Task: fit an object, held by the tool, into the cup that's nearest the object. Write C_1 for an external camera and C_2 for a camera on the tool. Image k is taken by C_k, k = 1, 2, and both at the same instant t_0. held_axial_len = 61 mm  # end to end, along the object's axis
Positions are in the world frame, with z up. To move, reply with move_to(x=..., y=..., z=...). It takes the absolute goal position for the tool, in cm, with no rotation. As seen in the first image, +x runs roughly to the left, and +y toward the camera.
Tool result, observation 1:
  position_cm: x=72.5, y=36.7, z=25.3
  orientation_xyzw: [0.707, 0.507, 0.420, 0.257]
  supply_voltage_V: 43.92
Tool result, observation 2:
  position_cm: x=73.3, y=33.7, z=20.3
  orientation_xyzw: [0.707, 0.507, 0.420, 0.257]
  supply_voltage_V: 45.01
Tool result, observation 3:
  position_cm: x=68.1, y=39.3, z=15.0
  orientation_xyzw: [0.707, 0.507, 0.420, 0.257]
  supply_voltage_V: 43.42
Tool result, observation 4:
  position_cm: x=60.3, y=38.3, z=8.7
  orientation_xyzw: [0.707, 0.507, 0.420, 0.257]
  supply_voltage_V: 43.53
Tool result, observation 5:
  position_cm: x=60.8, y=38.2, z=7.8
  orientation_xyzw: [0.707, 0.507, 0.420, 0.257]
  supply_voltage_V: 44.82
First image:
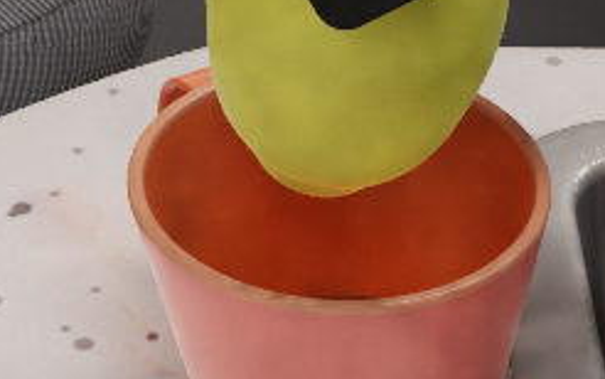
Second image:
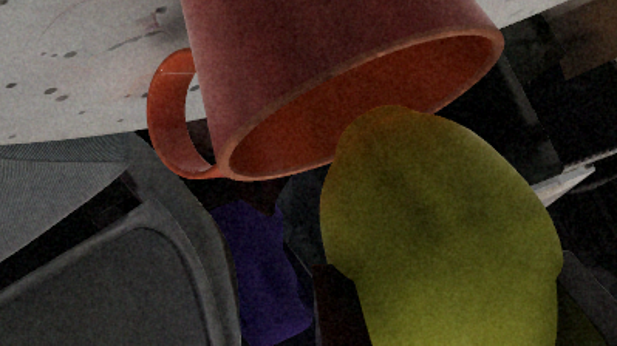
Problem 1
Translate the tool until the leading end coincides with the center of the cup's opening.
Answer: move_to(x=60.4, y=38.1, z=7.7)

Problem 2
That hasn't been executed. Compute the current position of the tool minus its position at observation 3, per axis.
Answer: x=-7.3, y=-1.1, z=-7.2
